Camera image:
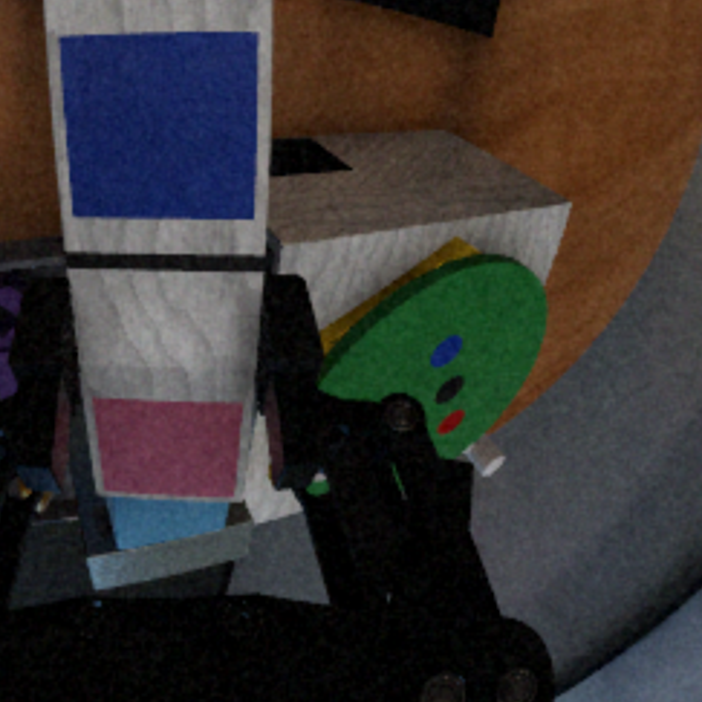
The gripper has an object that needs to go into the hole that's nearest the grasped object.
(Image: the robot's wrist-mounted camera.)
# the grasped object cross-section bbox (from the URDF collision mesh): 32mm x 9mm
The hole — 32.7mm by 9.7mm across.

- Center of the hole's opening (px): [158, 510]
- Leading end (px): [170, 485]
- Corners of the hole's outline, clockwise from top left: [101, 507], [206, 486], [216, 510], [107, 534]
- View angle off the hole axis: 33°
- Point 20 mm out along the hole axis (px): [157, 471]
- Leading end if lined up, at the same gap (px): [156, 420]
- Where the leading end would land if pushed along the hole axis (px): [170, 567]
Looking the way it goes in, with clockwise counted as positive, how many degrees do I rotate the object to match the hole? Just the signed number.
-19
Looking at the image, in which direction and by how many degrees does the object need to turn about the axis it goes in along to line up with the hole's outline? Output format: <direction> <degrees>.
counterclockwise 19
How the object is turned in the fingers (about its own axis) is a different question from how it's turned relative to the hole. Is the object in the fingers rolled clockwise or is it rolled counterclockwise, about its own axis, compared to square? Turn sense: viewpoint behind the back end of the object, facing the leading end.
Clockwise
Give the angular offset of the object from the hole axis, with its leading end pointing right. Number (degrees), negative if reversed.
+1
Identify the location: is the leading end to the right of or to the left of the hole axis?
Right
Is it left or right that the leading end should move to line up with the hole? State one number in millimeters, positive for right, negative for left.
-3.1
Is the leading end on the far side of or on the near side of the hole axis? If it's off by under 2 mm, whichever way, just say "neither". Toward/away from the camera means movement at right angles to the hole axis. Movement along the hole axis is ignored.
Near side
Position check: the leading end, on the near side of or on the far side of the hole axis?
Near side
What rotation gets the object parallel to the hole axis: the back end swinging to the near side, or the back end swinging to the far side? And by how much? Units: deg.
Near side, 4°
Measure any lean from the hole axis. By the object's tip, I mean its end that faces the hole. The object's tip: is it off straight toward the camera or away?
Toward, by 4°.
